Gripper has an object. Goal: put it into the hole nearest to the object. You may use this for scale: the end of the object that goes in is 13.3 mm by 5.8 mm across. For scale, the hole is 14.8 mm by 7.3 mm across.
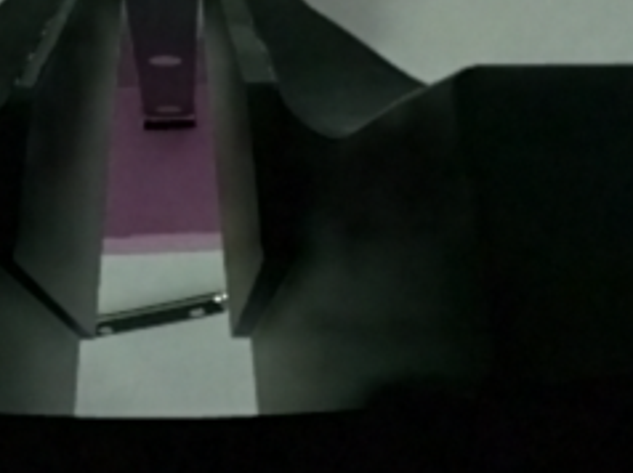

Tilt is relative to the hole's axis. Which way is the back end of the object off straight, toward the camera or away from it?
Toward the camera, by 3°.
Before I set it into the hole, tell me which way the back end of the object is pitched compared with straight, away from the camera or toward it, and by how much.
Toward the camera by 3°
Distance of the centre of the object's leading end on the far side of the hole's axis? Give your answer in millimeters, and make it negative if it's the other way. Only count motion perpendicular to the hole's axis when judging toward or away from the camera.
+1.7
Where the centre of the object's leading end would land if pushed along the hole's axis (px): (169, 109)
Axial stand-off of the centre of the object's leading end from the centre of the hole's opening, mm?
Hard to tell from this far: probably 0 to 7 mm. A closer look would settle it.
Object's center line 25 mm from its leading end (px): (167, 86)
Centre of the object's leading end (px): (169, 108)
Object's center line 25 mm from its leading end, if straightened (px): (166, 80)
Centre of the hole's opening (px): (168, 116)
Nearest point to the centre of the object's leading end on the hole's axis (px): (168, 115)
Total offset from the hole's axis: 1.8 mm
